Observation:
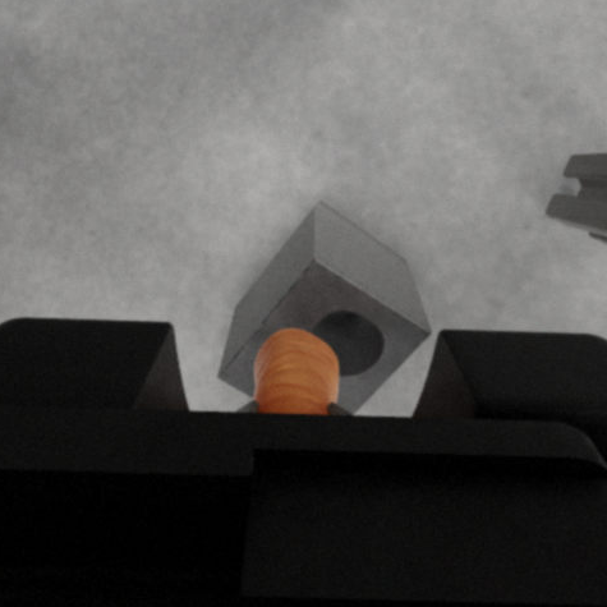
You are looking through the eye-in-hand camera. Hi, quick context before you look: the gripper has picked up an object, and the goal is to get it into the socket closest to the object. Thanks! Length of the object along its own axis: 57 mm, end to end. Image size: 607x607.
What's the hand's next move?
Swing the object's tail end 5 deg away from the camera, pivoting on its leading end. Shift the object 19.5 mm right and 10.7 mm away from the camera. Then push it straight in.
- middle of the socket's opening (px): [344, 344]
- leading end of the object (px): [294, 364]
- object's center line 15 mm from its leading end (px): [293, 397]
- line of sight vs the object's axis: 40 deg
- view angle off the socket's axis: 43 deg
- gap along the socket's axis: 21.3 mm
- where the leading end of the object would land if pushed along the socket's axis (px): [297, 323]
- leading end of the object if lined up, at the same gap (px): [347, 387]
